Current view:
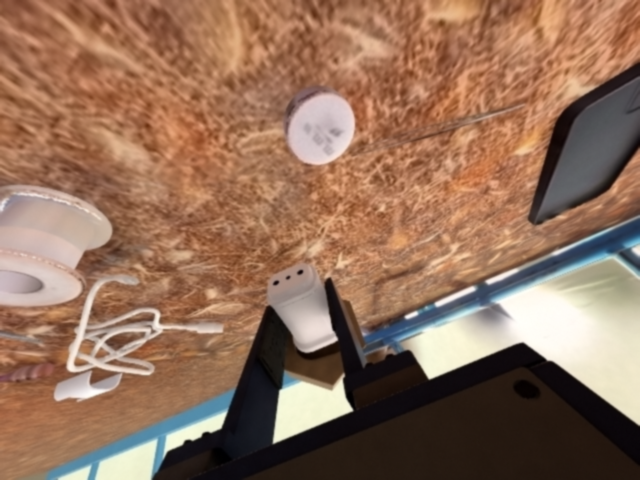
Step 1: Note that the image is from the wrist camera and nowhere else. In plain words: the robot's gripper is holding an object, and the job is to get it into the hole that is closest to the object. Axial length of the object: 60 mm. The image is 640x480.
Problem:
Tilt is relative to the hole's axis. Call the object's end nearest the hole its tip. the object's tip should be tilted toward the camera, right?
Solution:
no

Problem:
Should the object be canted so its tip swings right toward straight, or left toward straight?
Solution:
Left
